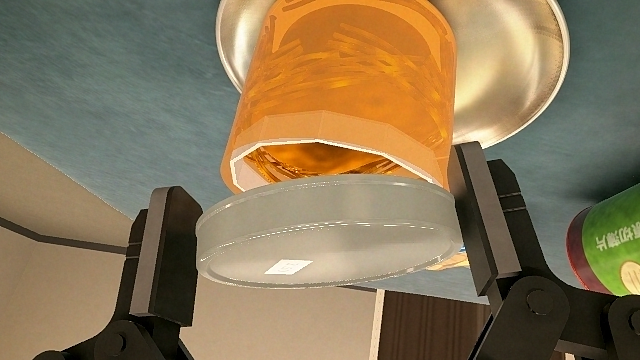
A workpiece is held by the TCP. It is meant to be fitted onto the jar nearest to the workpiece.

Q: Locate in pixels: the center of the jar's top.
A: [332, 194]
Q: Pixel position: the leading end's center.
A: [327, 226]
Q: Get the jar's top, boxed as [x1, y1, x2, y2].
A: [229, 140, 440, 231]
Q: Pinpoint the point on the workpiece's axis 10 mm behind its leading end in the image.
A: [329, 255]
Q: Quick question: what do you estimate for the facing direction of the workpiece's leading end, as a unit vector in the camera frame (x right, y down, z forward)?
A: [-0.08, -0.91, 0.40]
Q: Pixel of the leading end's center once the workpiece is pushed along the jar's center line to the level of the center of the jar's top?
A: [334, 185]
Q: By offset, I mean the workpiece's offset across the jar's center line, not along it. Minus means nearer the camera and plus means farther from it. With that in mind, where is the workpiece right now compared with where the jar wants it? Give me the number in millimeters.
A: -8.3 mm
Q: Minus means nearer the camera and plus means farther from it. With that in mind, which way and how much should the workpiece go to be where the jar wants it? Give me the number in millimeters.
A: +8.3 mm
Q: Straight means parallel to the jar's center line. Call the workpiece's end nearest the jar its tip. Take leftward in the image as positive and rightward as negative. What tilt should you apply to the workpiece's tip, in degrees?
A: -15°
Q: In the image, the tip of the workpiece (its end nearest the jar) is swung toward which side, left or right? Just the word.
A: left
